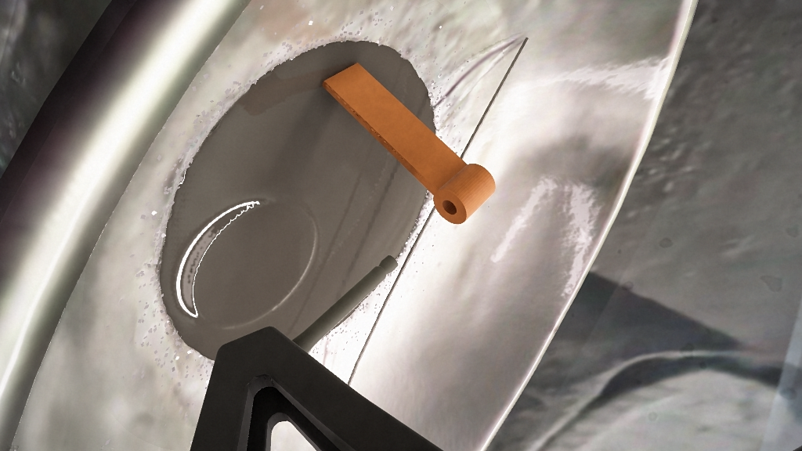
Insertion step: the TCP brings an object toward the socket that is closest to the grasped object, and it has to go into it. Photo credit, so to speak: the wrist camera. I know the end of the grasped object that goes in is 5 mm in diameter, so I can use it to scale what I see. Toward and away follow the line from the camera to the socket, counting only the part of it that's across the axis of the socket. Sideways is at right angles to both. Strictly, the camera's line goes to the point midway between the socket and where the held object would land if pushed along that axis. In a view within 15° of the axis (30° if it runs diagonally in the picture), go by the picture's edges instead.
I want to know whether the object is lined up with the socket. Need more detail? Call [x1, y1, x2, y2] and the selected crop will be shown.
[330, 170, 540, 380]
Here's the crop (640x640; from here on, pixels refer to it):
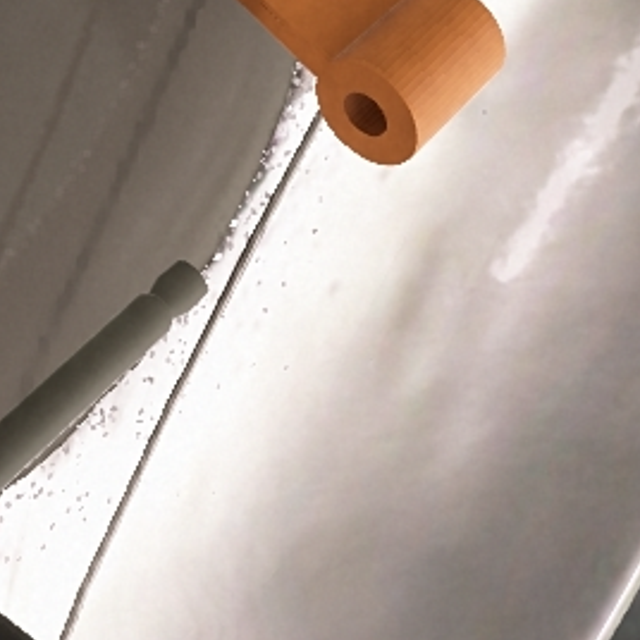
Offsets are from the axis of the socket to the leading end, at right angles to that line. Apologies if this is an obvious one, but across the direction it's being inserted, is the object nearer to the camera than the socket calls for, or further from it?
further
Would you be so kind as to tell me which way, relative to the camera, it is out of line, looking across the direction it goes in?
Away from the camera
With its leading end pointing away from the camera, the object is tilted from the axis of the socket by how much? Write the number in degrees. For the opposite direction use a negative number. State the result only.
0.7
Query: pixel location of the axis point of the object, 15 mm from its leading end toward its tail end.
(93, 369)
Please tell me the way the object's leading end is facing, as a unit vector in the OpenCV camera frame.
[0.64, -0.56, 0.52]
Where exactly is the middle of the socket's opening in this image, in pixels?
(365, 114)
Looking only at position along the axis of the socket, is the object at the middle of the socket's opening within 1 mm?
no
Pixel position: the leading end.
(191, 278)
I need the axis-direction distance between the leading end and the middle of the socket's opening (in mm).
28.0
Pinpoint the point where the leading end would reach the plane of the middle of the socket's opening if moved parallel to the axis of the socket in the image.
(348, 132)
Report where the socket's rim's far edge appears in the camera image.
(353, 125)
